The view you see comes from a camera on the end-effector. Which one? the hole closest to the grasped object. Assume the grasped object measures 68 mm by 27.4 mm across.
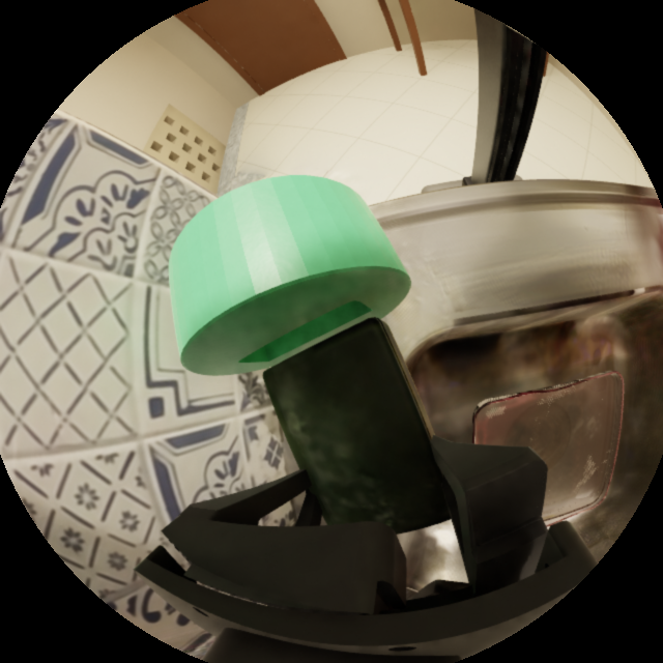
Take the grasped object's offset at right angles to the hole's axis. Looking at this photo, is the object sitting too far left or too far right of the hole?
It's sitting too far right.
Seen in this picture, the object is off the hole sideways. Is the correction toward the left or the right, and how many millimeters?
Toward the left, 7 mm
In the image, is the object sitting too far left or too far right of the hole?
Right
